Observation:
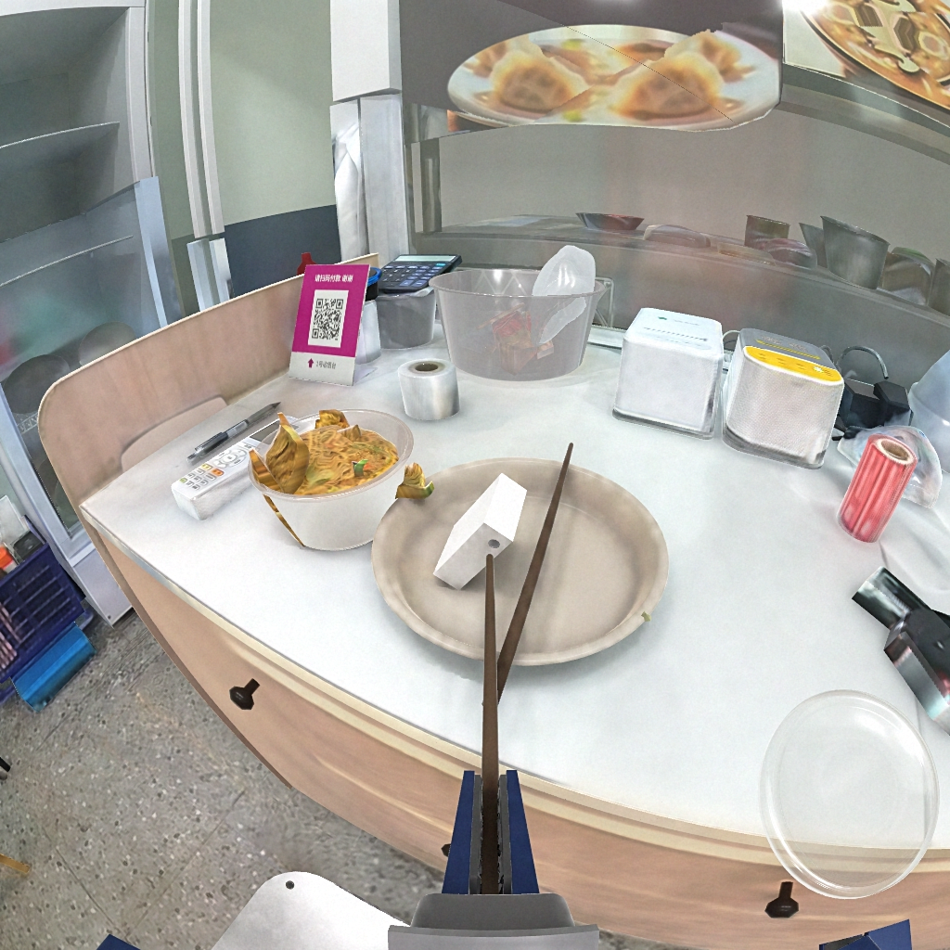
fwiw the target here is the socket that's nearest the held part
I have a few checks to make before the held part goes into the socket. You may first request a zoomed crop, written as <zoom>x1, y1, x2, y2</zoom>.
<zoom>430, 500, 530, 600</zoom>
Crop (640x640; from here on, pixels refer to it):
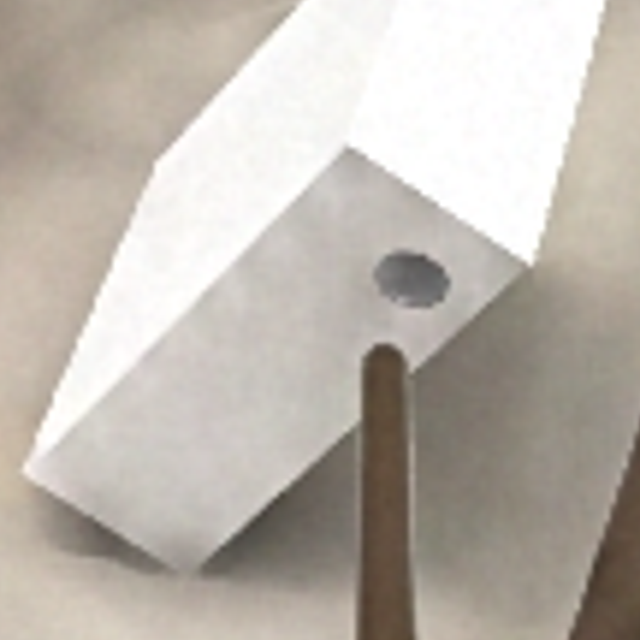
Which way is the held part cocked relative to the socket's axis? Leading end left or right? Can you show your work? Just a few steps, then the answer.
Leading end at [384, 351]
30 mm back along its center line: [386, 611]
If it were straight, that would be at [300, 607]
The difference has a component of 82.5 px right
At about 12.62 px/mm, that's 82.5 / 12.62 = 6.5 mm
Its tail end leans asin(6.5 / 30) = 13° that way, so its leading end points left
Answer: Left
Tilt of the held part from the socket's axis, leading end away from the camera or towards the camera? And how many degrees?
3° away
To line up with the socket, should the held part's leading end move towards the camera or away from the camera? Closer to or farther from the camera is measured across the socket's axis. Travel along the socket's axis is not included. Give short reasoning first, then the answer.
Leading end at [384, 351], socket at [411, 280]
Gap along the axis ≈ 12.6 mm
Pushed straight in, it lands at [415, 255]
Its miss has a component of 24.5 px towards the camera
Scale that way ≈ 7.99 px/mm
Offset = 24.5 / 7.99 = 3.1 mm
Answer: Away
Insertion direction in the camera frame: [0.24, -0.55, 0.80]
